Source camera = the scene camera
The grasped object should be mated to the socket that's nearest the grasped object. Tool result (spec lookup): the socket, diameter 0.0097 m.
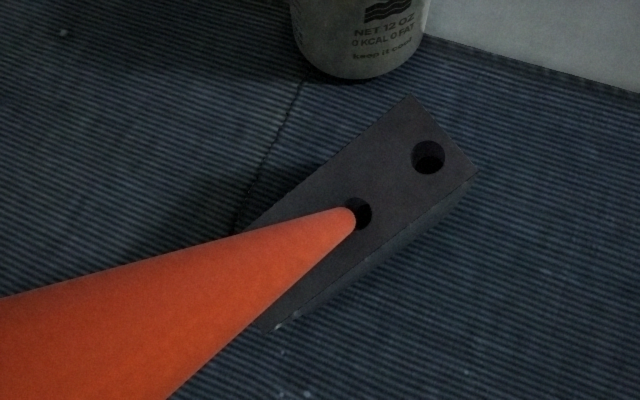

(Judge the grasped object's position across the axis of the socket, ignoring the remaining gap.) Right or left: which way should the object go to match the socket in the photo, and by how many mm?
Right, 3.4 mm
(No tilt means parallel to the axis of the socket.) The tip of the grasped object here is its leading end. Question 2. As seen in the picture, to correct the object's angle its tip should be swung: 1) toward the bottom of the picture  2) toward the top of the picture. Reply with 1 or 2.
1
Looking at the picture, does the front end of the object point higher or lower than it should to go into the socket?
higher
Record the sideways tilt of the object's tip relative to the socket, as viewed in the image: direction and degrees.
Left, 5°
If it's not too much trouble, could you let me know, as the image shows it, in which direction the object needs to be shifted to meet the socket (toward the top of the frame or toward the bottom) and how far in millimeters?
Toward the top of the frame, 2.2 mm
